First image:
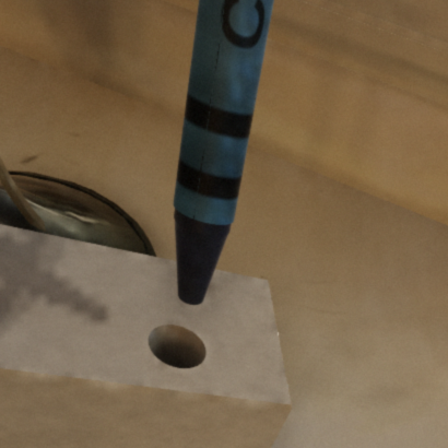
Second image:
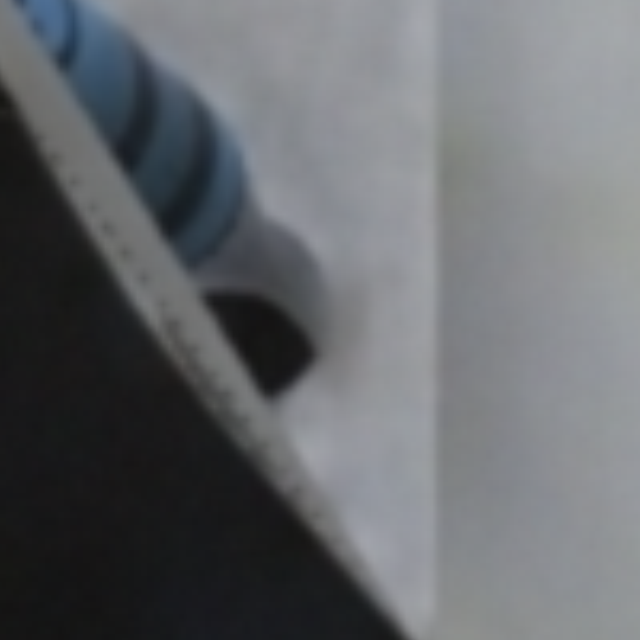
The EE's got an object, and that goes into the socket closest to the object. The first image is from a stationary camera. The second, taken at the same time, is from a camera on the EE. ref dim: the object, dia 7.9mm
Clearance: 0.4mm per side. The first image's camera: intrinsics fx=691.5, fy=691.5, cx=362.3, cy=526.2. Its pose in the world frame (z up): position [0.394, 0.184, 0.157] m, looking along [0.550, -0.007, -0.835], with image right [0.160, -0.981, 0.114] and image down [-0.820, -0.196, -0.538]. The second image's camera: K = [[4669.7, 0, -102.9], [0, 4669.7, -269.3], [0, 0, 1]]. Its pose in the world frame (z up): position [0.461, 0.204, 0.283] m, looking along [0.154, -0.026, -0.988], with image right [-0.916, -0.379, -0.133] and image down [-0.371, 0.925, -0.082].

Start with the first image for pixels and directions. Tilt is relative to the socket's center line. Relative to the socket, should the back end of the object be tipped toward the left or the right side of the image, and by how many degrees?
Toward the right side, 7 degrees
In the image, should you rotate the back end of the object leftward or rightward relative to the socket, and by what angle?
Rightward, 7°
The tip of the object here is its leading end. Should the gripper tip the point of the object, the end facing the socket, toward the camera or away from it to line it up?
Away from it
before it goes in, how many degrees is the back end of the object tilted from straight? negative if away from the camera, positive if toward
-16°
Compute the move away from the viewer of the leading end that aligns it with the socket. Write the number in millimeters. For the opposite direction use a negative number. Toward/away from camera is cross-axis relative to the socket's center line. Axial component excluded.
0
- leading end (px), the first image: (190, 300)
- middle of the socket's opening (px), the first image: (177, 346)
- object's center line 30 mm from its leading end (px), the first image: (227, 58)
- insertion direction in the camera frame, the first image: [-0.41, 0.49, 0.77]
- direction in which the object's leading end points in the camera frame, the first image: [-0.30, 0.73, 0.61]
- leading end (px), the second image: (237, 250)
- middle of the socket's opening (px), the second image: (227, 306)
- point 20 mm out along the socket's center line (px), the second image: (231, 174)
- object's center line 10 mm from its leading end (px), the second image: (163, 193)
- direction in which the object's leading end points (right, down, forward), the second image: [0.36, 0.32, 0.88]
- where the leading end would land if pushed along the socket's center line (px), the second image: (234, 311)
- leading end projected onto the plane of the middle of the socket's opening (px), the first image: (176, 347)
